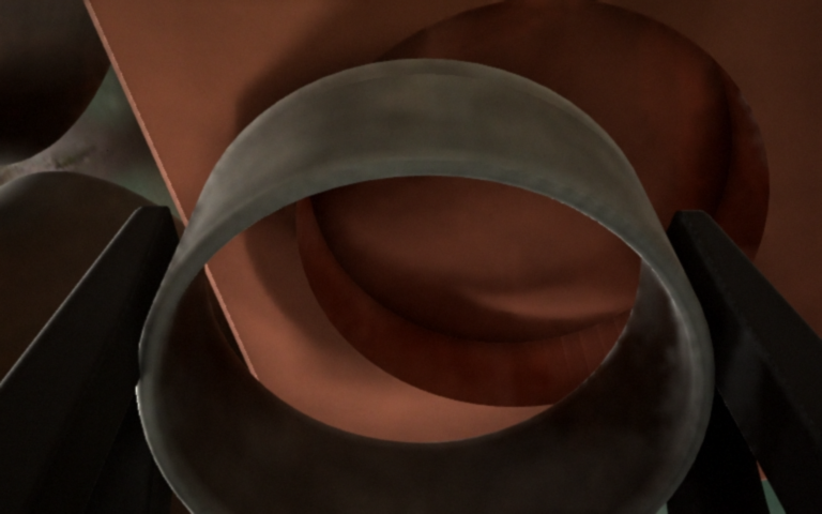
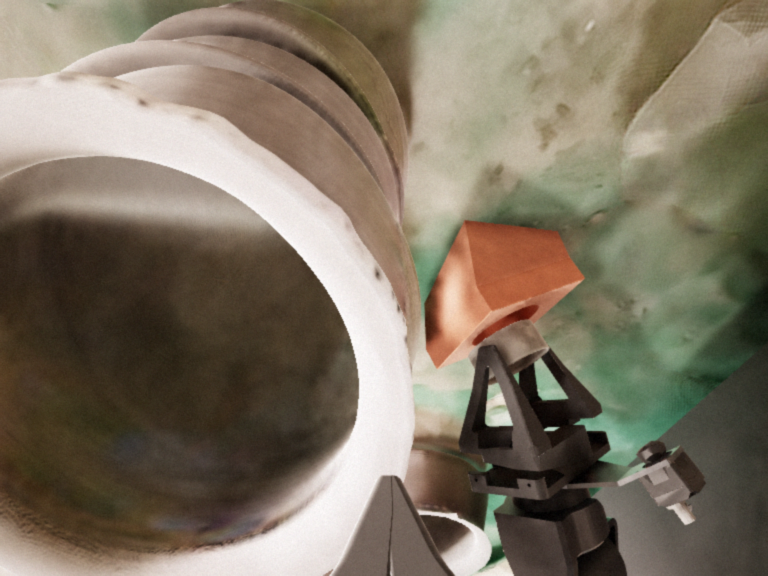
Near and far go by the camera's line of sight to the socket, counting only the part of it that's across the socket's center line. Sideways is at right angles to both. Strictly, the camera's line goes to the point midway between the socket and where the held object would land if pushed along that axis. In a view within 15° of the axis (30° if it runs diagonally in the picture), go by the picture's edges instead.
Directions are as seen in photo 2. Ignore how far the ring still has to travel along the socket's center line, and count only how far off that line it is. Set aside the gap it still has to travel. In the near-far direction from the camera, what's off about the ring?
It's too near the camera.

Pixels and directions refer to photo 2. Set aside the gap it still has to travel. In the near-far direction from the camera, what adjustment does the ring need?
Move it farther from the camera.

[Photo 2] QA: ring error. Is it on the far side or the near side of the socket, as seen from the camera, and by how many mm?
Near side, 10.6 mm

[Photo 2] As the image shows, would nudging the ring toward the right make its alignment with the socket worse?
No
